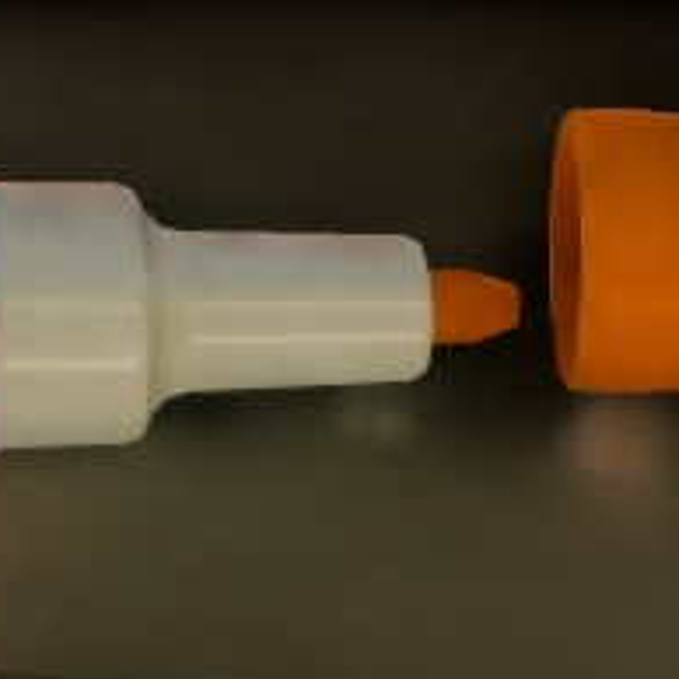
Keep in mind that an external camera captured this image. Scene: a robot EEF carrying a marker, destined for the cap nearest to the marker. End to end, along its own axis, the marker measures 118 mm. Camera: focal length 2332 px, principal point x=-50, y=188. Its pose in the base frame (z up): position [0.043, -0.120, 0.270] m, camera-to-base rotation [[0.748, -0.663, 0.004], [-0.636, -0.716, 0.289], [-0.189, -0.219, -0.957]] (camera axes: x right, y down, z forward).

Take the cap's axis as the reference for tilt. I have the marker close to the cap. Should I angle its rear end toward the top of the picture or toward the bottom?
Top
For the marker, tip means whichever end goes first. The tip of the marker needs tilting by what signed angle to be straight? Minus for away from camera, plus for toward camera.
+9°
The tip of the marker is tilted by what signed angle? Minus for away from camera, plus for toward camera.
-9°
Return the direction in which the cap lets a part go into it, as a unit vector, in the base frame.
[0.73, -0.68, -0.06]
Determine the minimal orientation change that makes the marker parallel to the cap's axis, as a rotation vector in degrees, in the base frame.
[-6, -6, -4]
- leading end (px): x=516, y=305
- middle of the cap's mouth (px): x=565, y=249
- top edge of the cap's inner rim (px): x=566, y=139
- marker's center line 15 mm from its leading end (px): x=284, y=313
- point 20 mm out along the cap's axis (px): x=250, y=245
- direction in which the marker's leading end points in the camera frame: [1.00, -0.03, 0.02]
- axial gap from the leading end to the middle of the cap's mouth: 3.0 mm
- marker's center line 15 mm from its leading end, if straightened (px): x=281, y=301
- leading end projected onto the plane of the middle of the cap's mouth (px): x=564, y=306
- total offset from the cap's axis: 3.7 mm
